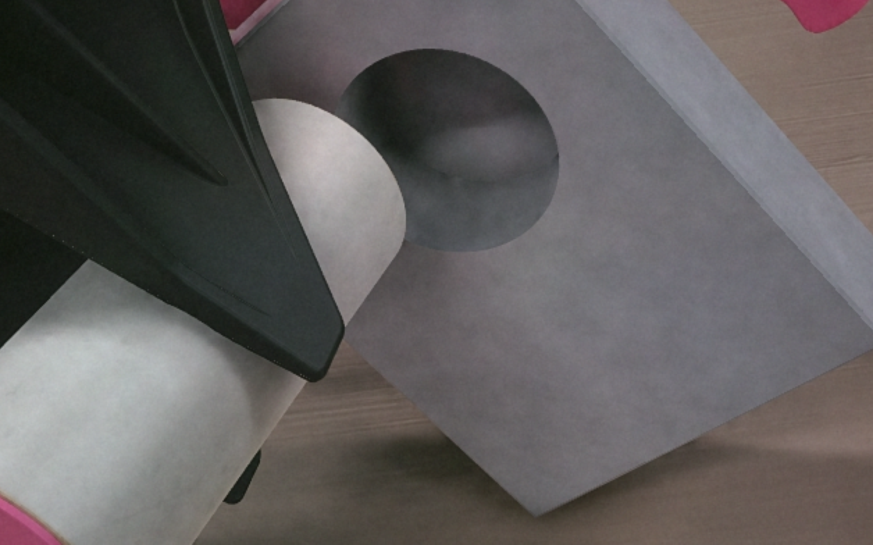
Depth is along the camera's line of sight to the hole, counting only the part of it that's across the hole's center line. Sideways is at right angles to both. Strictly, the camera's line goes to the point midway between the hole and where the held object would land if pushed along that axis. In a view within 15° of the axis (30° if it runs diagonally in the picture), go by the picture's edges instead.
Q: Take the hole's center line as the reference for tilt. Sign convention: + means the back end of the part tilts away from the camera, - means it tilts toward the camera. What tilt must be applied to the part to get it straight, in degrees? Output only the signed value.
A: -8.0
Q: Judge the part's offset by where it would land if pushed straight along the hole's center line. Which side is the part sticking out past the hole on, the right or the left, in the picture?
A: left
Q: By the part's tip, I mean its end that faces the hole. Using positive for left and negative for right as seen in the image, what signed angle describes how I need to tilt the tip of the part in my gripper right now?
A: 6.8°
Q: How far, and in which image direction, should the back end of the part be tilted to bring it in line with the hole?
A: 6.8° to the right
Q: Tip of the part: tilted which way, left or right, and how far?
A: 6.8° to the right
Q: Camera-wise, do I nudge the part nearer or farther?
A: nearer
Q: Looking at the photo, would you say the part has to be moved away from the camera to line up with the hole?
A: No
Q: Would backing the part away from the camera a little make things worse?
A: Yes
